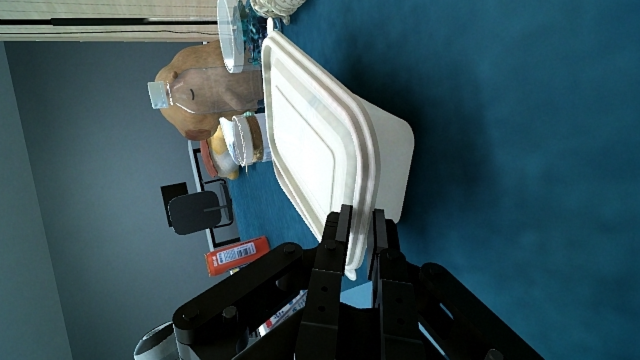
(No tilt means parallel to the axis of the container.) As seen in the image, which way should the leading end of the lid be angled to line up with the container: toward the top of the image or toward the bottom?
bottom
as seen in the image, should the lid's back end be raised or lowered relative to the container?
it should be raised.
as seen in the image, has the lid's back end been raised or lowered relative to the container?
it's been lowered.
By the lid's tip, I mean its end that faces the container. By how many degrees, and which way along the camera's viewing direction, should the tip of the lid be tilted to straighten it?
2° away from the camera
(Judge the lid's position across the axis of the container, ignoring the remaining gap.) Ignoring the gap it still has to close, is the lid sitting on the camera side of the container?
Yes
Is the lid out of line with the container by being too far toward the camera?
Yes
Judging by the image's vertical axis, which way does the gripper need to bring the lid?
Down
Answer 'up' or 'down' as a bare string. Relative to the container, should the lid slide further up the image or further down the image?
down
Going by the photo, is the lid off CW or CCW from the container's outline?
It's off 10° CW.
